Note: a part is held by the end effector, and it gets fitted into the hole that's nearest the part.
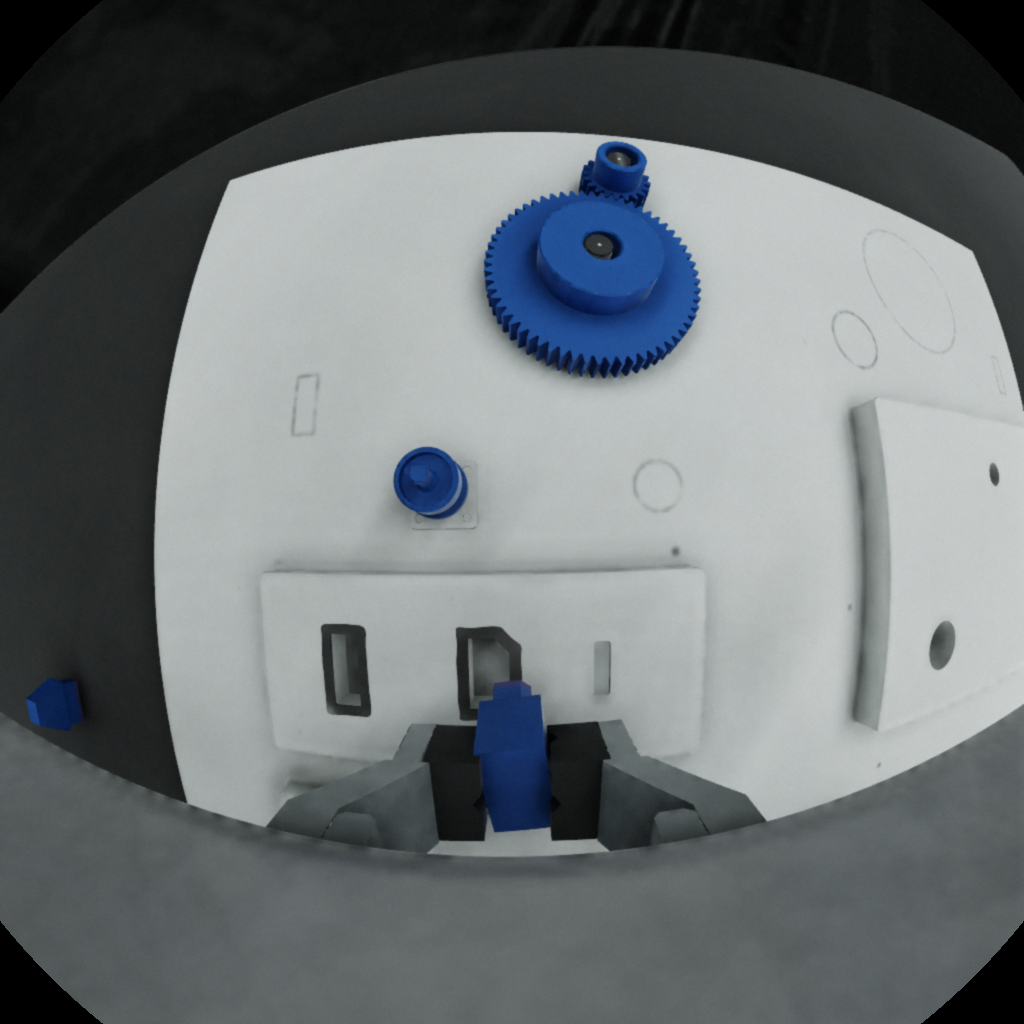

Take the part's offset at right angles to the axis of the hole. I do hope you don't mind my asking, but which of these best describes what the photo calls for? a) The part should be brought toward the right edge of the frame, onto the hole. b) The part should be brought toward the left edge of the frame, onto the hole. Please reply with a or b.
b

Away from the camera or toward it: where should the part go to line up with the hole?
Toward it

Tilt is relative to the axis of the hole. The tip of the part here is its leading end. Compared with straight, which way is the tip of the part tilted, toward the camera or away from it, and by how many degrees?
Toward the camera, 15°
